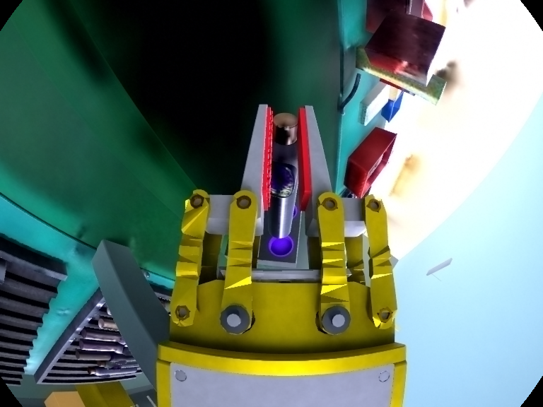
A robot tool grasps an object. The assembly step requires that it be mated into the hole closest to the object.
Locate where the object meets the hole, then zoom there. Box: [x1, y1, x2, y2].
[220, 160, 330, 270]
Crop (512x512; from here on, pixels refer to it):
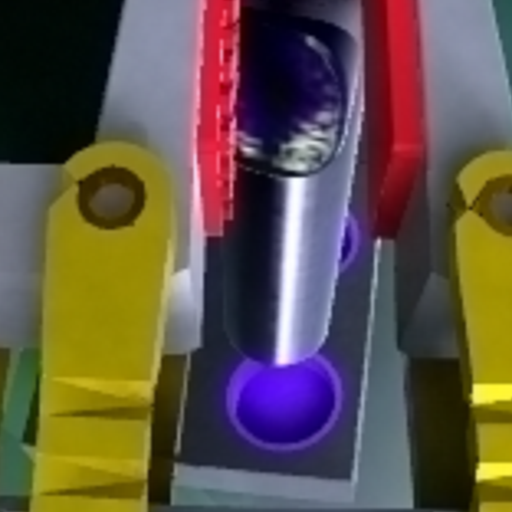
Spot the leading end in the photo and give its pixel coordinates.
x=276, y=321
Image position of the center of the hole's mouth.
x=284, y=396
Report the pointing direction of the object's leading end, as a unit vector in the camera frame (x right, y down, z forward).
[0.00, 0.54, 0.84]
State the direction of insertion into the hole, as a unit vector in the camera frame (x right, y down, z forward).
[0.11, 0.55, 0.83]
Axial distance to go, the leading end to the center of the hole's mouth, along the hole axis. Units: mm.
Can't tell exactly from this far: roughly 46 to 79 mm. A closer look would help.
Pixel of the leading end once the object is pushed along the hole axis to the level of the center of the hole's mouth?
x=292, y=418
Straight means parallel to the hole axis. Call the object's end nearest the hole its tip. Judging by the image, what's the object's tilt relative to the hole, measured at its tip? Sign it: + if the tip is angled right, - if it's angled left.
-6°
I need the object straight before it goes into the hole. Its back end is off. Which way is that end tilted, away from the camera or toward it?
Toward the camera.
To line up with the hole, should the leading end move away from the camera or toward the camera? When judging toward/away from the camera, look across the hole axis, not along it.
away
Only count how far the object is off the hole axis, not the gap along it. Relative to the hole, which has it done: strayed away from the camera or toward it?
toward
